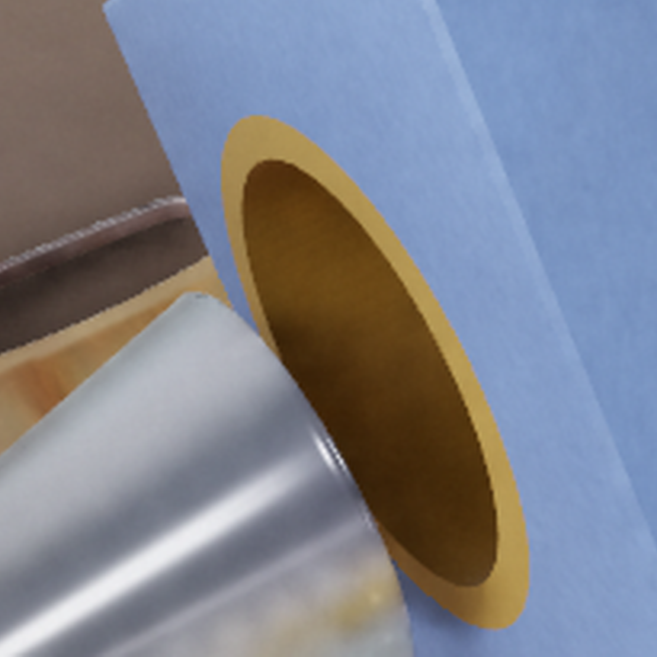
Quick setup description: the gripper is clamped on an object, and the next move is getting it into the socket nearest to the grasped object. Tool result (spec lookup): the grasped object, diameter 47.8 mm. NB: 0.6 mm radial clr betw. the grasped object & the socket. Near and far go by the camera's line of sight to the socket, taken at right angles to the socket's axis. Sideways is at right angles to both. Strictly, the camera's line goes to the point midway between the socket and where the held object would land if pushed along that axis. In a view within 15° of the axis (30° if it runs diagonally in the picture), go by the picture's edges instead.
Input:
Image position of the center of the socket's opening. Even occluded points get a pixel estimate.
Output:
(358, 374)

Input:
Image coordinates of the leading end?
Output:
(286, 497)

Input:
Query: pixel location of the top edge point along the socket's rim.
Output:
(249, 171)

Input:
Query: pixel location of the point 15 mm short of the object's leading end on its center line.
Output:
(154, 577)

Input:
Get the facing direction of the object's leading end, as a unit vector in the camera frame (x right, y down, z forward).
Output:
[0.77, -0.36, 0.53]

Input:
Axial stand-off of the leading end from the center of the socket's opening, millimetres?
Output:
10.6 mm

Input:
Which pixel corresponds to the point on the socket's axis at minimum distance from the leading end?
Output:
(268, 424)

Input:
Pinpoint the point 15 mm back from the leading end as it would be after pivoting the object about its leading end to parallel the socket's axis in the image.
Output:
(153, 577)

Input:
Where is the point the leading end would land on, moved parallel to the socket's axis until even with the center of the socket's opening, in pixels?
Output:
(372, 446)

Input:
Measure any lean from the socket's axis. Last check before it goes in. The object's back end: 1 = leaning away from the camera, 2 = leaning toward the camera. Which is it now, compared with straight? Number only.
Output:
2

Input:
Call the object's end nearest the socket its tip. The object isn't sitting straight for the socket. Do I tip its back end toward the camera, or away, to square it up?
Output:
Away

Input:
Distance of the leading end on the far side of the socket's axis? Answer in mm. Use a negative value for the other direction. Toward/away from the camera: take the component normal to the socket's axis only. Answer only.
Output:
7.6

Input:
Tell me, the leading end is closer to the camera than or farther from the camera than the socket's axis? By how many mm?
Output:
7.6 mm farther

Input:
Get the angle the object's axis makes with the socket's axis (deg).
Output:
2

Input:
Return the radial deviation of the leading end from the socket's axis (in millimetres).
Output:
10.6
